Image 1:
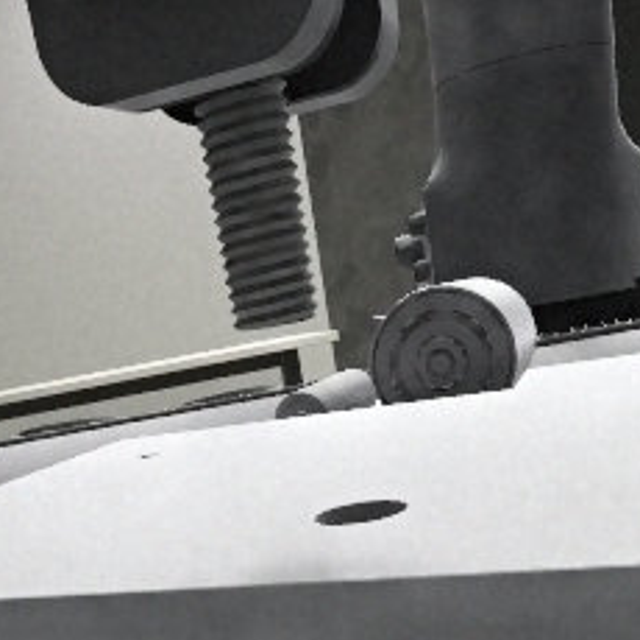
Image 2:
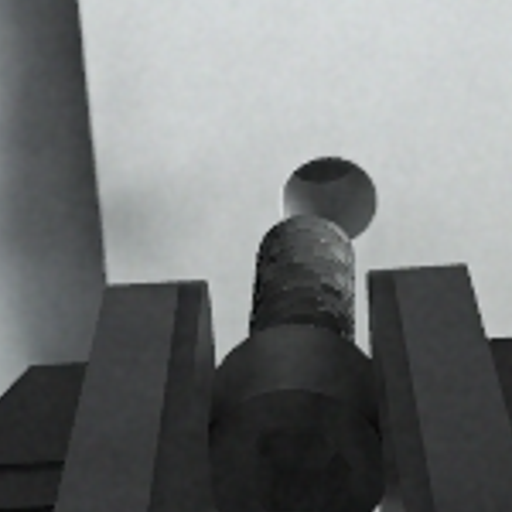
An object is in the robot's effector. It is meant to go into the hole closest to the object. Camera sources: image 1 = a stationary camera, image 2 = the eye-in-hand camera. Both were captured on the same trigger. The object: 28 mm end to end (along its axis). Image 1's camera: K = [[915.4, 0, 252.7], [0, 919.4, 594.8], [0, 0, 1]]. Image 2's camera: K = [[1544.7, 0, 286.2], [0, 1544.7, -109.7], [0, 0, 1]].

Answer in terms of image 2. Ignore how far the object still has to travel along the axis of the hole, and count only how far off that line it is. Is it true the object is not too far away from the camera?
Yes
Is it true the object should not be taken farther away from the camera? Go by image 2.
No
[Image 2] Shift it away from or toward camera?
Away
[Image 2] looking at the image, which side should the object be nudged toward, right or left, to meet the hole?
right
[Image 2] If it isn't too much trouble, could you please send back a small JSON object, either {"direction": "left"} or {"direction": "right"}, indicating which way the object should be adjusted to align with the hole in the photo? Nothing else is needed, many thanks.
{"direction": "right"}
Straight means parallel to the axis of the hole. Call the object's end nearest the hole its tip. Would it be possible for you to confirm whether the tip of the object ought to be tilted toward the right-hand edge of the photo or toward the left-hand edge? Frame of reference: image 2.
It ought to be tilted toward the left-hand edge.
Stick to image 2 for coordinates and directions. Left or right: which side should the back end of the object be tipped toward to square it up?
Right
